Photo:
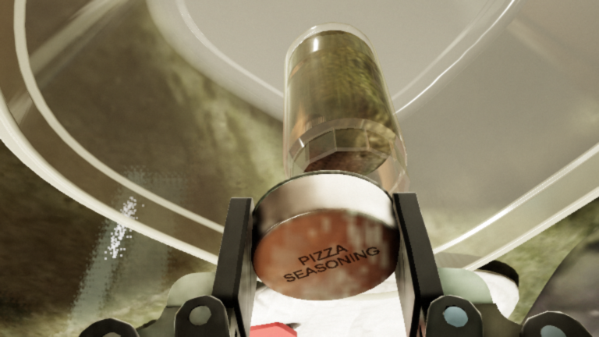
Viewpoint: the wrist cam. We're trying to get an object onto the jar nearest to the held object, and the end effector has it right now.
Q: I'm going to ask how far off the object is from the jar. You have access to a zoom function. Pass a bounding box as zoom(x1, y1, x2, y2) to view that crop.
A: zoom(220, 60, 490, 330)
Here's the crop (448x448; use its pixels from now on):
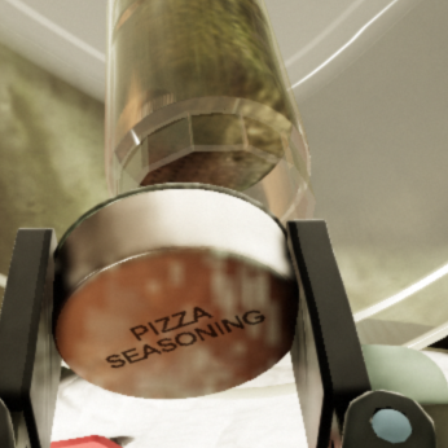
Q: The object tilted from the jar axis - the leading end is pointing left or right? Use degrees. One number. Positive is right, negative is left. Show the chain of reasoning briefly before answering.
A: Leading end at (171, 269)
10 mm back along its center line: (176, 312)
If it were straight, that would be at (175, 311)
The difference has a component of 1.0 px right
At about 5.69 px/mm, that's 1.0 / 5.69 = 0.2 mm
Its tail end leans asin(0.2 / 10) = 1° that way, so its leading end points left
=> -1
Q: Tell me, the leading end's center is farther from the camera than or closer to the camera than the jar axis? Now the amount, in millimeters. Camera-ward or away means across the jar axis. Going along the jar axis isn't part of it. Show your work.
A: Leading end at (171, 269), jar at (215, 222)
Gap along the axis ≈ 6.7 mm
Pushed straight on, it lands at (169, 243)
Its miss has a component of 15.5 px farther from the camera
Scale that way ≈ 3.71 px/mm
Offset = 15.5 / 3.71 = 4.2 mm
=> 4.2 mm farther
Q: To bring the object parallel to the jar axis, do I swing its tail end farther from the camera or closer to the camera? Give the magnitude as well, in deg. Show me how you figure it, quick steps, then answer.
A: If it were straight, the object would be seen about 48° from end-on
It's seen about 49° from end-on
Its tail end leans 49 - 48 = 1° farther from the camera, so its leading end points closer to the camera
=> 1° closer
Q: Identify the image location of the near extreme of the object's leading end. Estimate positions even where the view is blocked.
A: (158, 180)
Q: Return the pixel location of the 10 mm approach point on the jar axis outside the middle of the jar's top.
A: (220, 261)
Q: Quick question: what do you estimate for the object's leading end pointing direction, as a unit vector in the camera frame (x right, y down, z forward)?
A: [-0.04, -0.67, 0.74]
